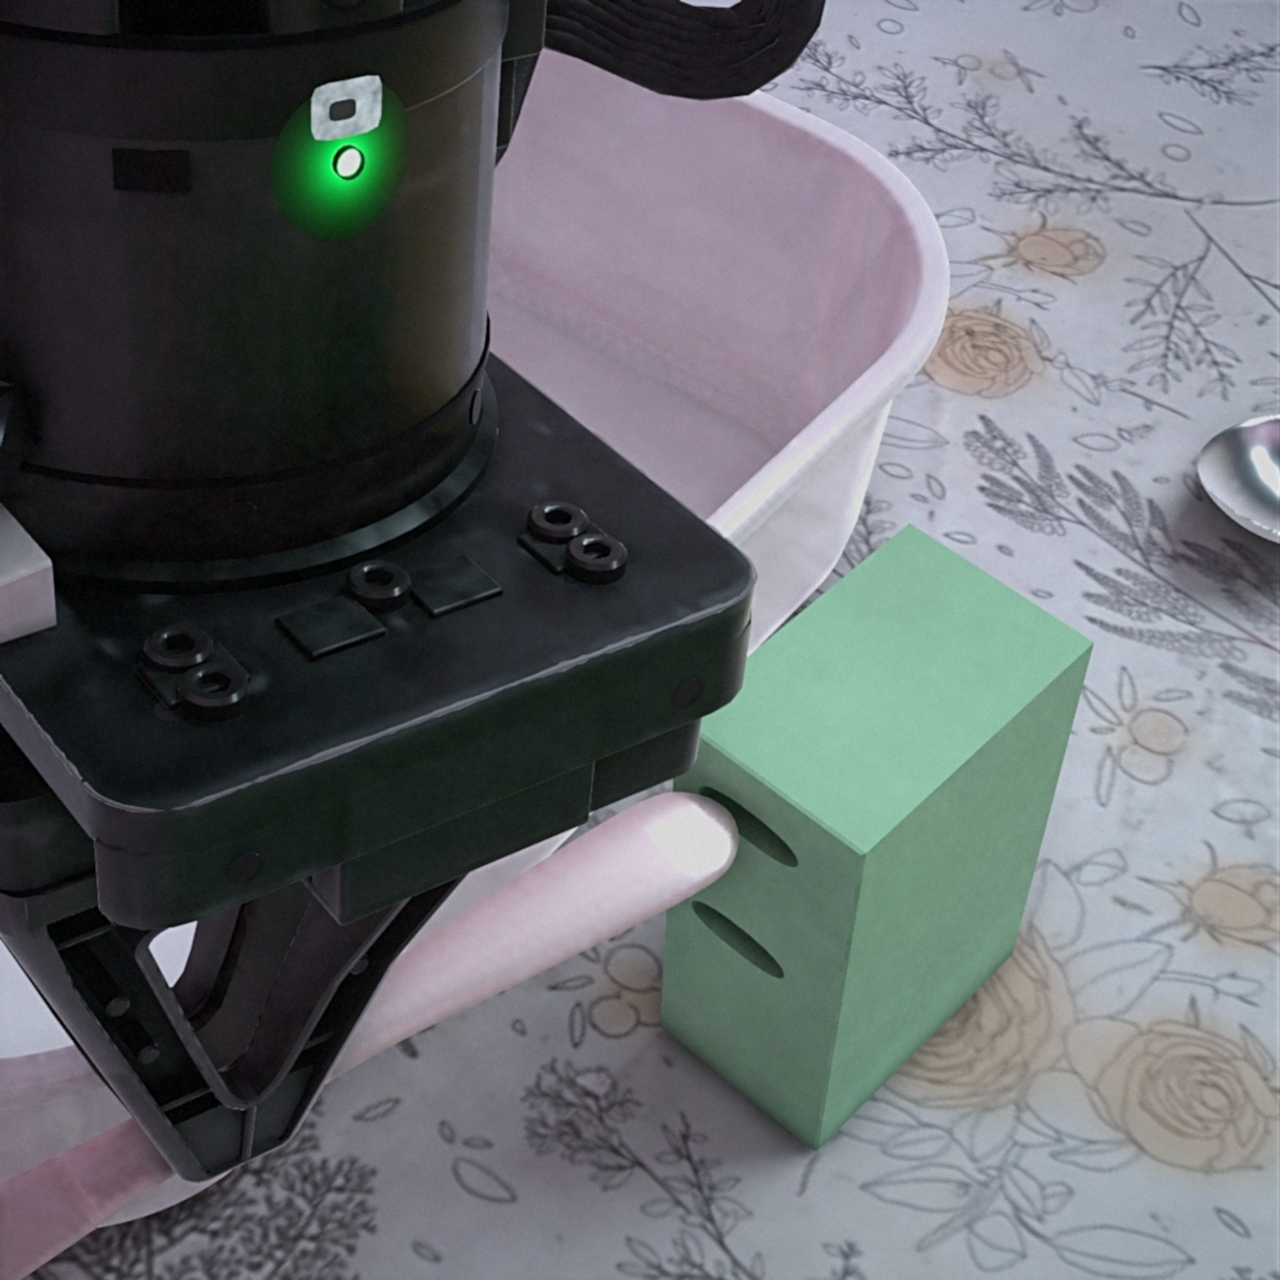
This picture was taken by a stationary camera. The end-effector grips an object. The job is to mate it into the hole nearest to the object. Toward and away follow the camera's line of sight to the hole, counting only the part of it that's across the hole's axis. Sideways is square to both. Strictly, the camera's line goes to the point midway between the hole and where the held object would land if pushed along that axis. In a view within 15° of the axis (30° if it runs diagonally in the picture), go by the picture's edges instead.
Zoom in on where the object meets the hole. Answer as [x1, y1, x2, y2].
[330, 600, 880, 1150]
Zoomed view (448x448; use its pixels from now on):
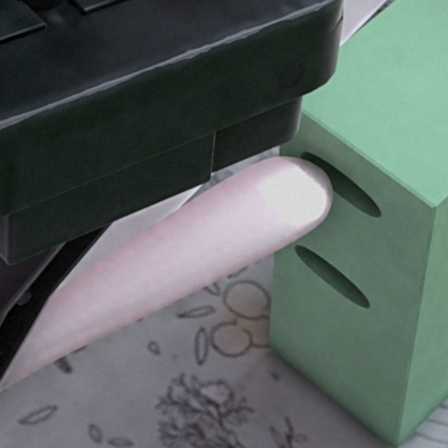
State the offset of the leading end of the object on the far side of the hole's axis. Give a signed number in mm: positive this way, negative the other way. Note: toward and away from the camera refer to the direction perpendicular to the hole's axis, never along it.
-2.1
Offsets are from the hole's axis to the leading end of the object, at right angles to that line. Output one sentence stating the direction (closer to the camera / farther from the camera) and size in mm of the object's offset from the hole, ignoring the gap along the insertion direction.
The object is 2.1 mm closer to the camera.
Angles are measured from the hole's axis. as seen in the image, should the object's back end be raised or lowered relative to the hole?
it should be lowered.
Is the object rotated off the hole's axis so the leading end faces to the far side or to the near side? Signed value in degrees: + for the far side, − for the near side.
-4
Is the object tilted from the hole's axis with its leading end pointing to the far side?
No
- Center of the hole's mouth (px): (340, 183)
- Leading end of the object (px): (324, 172)
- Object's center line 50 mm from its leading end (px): (70, 321)
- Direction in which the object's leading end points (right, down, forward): [0.81, -0.43, 0.40]
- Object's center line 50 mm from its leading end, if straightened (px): (107, 361)
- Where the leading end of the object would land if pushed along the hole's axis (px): (332, 165)
